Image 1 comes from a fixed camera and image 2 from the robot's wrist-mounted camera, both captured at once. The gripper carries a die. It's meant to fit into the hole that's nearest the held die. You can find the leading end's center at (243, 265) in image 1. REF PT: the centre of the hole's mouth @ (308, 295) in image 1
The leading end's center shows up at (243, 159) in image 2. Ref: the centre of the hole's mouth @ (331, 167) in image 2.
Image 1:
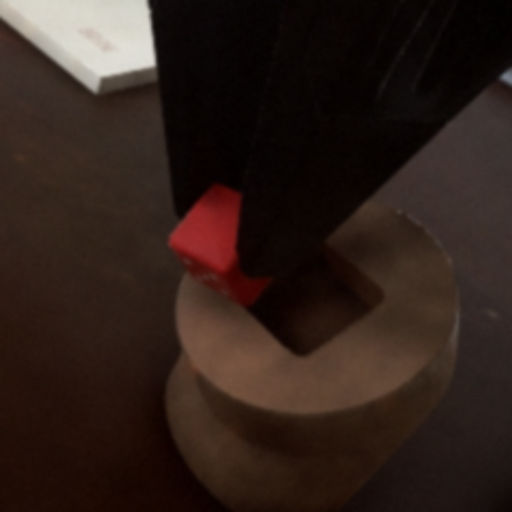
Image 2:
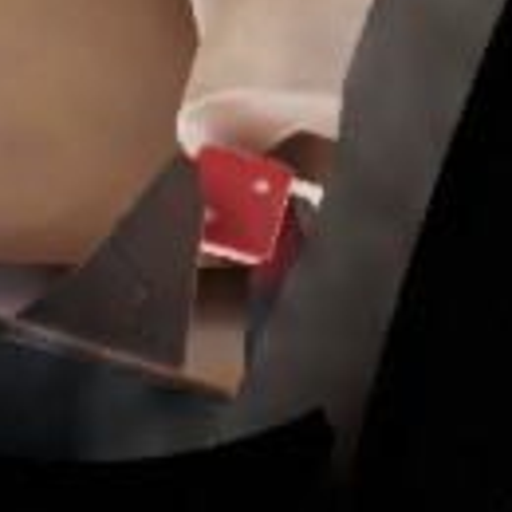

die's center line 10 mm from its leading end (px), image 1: (225, 236)
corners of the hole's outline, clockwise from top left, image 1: (230, 294), (315, 235), (392, 295), (300, 361)
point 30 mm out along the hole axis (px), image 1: (286, 173)
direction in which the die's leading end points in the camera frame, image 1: [0.47, 0.44, 0.77]
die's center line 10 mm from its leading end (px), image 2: (224, 224)
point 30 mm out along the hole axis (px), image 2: (288, 365)
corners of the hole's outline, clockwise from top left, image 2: (249, 162), (300, 127), (420, 170), (358, 200)
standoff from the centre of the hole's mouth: 1.7 mm
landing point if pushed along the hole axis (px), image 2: (246, 148)
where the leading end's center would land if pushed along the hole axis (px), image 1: (244, 271)

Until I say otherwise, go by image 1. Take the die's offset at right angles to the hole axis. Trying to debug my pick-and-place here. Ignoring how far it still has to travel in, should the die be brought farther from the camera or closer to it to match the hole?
Closer

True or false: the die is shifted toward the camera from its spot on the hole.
False

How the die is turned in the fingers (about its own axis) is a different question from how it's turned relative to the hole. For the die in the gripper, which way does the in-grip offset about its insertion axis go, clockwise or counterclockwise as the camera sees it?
counterclockwise

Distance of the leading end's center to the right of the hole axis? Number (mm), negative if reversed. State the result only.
-9.7

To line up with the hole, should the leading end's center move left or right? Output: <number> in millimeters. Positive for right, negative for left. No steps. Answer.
9.7

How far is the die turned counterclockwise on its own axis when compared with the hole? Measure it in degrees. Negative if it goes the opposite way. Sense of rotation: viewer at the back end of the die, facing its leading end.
12.3

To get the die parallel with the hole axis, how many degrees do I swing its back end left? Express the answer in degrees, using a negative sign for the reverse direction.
-9.1

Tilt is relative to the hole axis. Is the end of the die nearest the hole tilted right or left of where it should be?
right

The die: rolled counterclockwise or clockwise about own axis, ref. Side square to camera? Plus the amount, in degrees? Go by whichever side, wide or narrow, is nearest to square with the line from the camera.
counterclockwise, 24.8 deg

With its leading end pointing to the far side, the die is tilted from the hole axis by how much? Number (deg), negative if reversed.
6.4

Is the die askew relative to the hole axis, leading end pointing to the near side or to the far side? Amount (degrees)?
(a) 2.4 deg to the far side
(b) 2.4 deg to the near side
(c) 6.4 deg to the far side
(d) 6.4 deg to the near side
c
